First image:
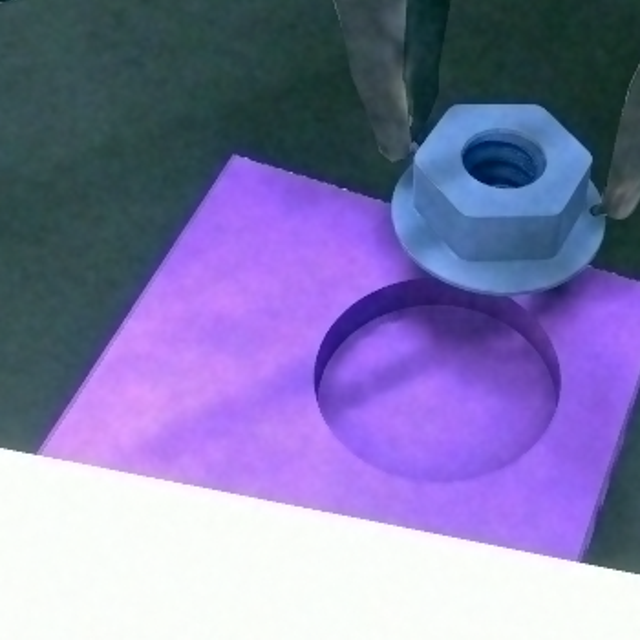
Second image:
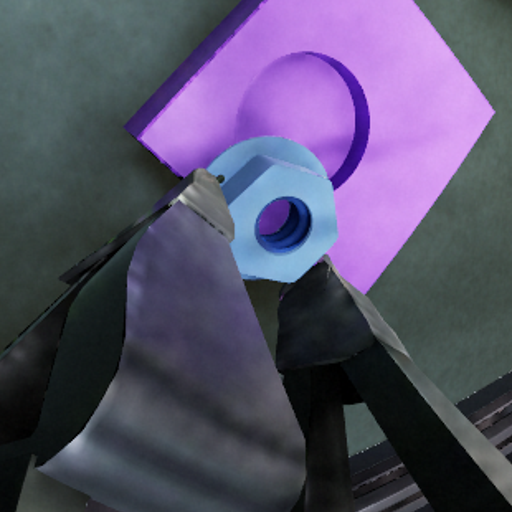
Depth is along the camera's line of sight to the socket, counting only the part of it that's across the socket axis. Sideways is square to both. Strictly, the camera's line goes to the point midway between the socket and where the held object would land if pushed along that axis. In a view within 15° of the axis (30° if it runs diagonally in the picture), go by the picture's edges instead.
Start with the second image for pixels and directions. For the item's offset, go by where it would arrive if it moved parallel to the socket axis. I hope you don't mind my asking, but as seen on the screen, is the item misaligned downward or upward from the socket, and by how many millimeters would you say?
Downward, 22 mm

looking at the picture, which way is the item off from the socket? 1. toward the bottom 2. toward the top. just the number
1

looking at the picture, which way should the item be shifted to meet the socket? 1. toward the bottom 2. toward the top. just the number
2

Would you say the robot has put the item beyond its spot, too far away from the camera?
No

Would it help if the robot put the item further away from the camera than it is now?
Yes

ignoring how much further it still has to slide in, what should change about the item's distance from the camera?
make it farther

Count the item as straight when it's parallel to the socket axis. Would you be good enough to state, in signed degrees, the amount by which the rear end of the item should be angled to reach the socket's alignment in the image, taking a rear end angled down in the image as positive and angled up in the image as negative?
-3°

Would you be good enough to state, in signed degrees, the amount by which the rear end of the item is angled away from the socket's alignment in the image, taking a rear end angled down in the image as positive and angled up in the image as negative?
+3°
